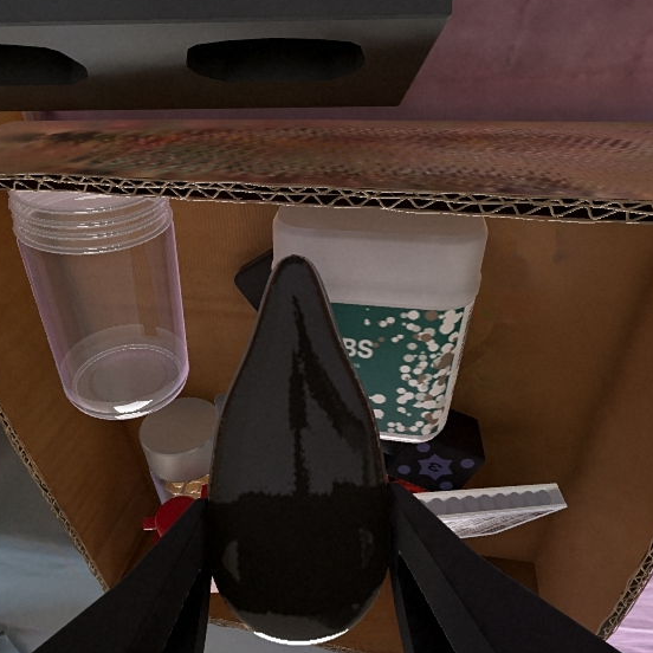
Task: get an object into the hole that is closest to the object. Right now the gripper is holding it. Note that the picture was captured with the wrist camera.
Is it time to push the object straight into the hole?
No. Swing the object's tail end 11° farther from the camera, pivoting on its leading end. Move the object 4.4 mm left and 3.0 mm farther from the camera. Then guide it straight in.

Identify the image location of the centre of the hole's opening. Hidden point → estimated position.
(275, 61)

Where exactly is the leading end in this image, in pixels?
(294, 255)

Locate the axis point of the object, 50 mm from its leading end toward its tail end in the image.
(297, 471)

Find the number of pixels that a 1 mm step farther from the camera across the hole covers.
1.9

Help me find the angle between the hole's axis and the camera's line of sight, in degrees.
68°

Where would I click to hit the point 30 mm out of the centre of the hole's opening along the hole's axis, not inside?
(276, 196)

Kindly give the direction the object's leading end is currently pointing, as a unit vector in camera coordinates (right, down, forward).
[-0.01, -1.00, 0.07]

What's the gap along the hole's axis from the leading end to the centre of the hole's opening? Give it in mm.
43.9 mm

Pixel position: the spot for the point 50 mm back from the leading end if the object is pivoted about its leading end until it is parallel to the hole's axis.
(294, 460)

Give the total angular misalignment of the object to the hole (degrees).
11°
